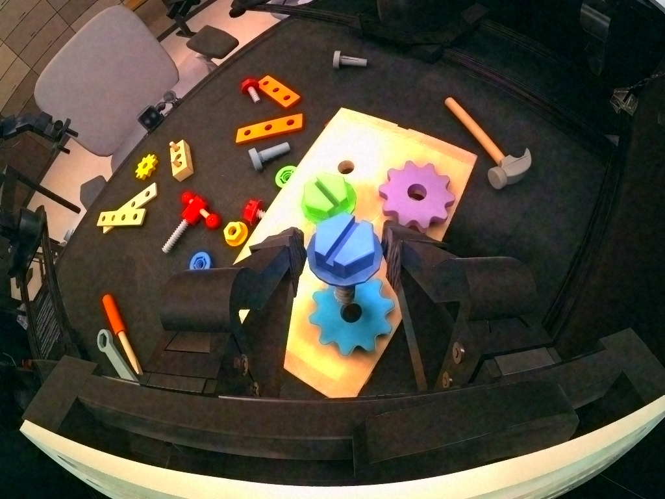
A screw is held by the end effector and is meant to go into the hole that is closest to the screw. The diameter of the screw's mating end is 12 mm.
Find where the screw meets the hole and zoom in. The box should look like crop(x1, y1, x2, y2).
crop(300, 250, 400, 350)
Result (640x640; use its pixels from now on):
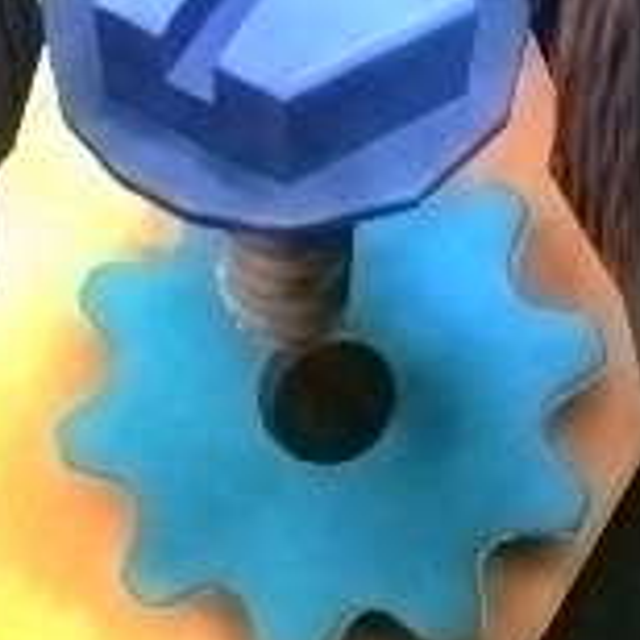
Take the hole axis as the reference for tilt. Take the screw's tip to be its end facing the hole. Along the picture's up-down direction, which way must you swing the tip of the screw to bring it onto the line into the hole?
Upward
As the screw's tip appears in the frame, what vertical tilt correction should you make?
Tip tilted up
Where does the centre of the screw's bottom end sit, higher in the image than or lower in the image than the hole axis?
higher
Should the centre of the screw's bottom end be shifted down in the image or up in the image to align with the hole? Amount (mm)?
down, 7.7 mm
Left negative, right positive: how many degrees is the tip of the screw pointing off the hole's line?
-9°
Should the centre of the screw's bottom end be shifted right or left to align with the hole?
right
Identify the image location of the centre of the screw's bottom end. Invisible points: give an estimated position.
(289, 299)
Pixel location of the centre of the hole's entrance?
(326, 396)
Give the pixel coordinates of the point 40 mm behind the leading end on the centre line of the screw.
(292, 71)
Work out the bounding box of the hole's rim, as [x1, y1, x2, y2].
[258, 328, 395, 464]
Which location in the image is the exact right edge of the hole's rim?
(396, 393)
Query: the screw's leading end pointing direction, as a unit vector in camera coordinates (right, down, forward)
[0.03, 0.55, 0.83]
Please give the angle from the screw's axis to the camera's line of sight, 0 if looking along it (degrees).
24 degrees
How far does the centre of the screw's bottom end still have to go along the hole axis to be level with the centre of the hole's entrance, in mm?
Hard to tell when looking along the axis: probably 3 to 22 mm. A look from the side would settle it.
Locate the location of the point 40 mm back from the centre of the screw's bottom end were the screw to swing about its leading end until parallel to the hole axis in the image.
(200, 212)
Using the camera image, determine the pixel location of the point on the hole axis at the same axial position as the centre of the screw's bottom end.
(309, 383)
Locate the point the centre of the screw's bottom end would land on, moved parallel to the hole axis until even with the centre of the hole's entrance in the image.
(307, 317)
